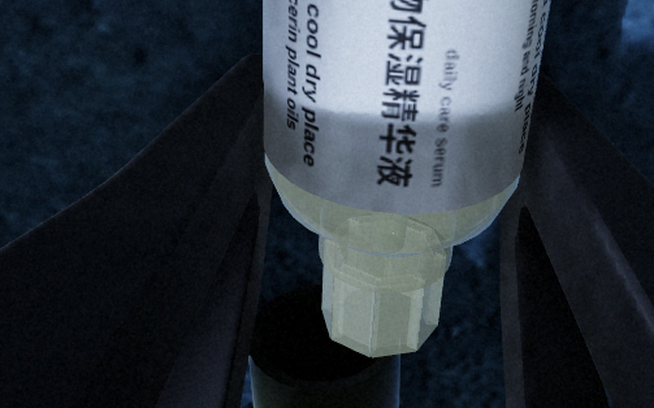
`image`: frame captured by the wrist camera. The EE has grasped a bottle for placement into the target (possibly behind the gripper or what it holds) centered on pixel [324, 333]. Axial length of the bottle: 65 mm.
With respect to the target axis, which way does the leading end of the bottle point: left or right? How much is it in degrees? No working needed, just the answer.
Left, 4°
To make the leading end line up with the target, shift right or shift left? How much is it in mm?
Left, 6.6 mm
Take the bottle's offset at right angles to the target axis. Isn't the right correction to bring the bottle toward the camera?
Yes
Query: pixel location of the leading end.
(379, 316)
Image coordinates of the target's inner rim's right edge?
(389, 330)
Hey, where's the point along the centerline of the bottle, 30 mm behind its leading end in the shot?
(398, 91)
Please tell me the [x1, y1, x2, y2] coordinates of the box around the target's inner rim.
[258, 291, 389, 381]
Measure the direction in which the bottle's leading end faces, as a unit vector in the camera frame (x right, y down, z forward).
[-0.07, 0.87, 0.48]
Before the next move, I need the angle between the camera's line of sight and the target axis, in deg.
48°
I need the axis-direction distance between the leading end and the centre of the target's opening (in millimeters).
1.5 mm
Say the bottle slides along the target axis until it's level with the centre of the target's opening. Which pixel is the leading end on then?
(379, 326)
